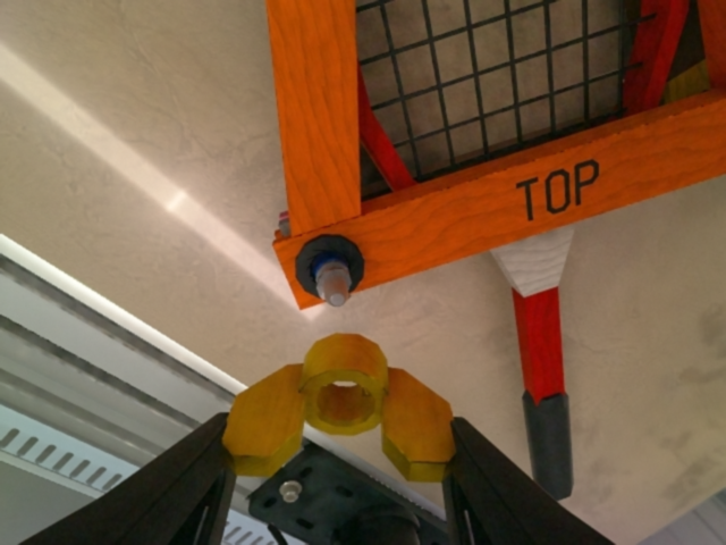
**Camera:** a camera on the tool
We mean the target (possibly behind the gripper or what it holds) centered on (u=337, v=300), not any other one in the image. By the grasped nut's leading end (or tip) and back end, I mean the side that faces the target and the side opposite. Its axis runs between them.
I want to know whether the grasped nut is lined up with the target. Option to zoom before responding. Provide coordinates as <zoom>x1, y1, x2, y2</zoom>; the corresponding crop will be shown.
<zoom>250, 230, 480, 460</zoom>
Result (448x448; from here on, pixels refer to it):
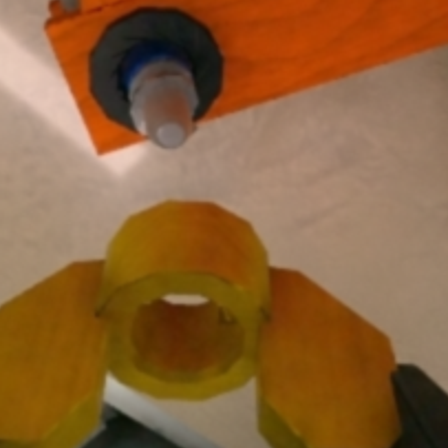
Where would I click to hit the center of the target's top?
(170, 136)
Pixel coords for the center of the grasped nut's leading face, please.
(187, 262)
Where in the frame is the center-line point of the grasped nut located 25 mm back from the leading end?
(178, 418)
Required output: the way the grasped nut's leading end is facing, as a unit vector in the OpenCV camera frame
[0.00, -0.48, 0.88]
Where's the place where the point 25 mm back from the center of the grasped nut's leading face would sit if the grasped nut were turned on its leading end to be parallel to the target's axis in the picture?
(214, 406)
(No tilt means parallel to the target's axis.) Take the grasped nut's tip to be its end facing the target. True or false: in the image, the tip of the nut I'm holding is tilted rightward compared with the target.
True
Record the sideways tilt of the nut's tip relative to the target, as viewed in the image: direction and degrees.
Right, 9°
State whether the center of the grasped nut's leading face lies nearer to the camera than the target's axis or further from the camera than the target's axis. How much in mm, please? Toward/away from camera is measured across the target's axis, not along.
further, 6.2 mm
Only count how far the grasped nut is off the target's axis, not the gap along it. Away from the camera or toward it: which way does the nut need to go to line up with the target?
toward
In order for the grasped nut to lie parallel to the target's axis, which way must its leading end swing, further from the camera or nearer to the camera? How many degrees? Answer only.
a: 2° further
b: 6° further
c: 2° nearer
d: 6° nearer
a
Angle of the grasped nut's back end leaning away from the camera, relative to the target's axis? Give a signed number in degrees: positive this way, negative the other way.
+2
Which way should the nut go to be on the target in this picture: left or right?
right
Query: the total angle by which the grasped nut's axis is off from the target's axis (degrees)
10°
